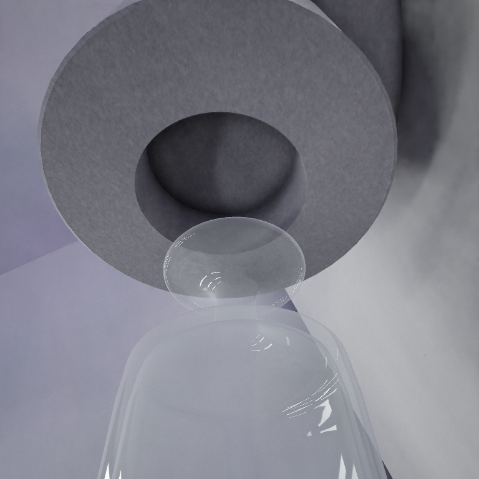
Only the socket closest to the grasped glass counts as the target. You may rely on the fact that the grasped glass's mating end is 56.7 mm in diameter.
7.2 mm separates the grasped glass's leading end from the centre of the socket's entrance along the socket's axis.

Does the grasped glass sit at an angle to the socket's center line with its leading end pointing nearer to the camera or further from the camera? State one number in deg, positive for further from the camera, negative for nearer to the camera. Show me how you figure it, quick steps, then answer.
If it were straight, the grasped glass would be seen about 48° from end-on
It's seen about 46° from end-on
Its rear end leans 48 - 46 = 2° nearer to the camera, so its leading end points further from the camera
Answer: 2
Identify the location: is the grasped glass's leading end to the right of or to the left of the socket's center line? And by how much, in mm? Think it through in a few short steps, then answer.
Leading end at [234, 269], socket at [221, 195]
Gap along the axis ≈ 7.2 mm
Pushed straight in, it lands at [234, 257]
Its miss has a component of 11.2 px to the right
Scale that way ≈ 2.56 px/mm
Offset = 11.2 / 2.56 = 4.4 mm
Answer: Right, 4.4 mm
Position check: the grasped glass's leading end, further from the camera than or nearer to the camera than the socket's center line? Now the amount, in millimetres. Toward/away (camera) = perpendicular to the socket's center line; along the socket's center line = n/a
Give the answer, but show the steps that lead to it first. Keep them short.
Leading end at [234, 269], socket at [221, 195]
Gap along the axis ≈ 7.2 mm
Pushed straight in, it lands at [234, 257]
Its miss has a component of 61.9 px further from the camera
Scale that way ≈ 1.92 px/mm
Offset = 61.9 / 1.92 = 32.2 mm
Answer: Further, 32.2 mm
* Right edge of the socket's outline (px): [306, 193]
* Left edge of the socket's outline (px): [136, 196]
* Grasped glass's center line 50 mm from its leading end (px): [238, 389]
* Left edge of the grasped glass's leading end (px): [165, 271]
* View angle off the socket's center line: 36°
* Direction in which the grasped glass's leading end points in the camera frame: [-0.03, -0.65, 0.76]
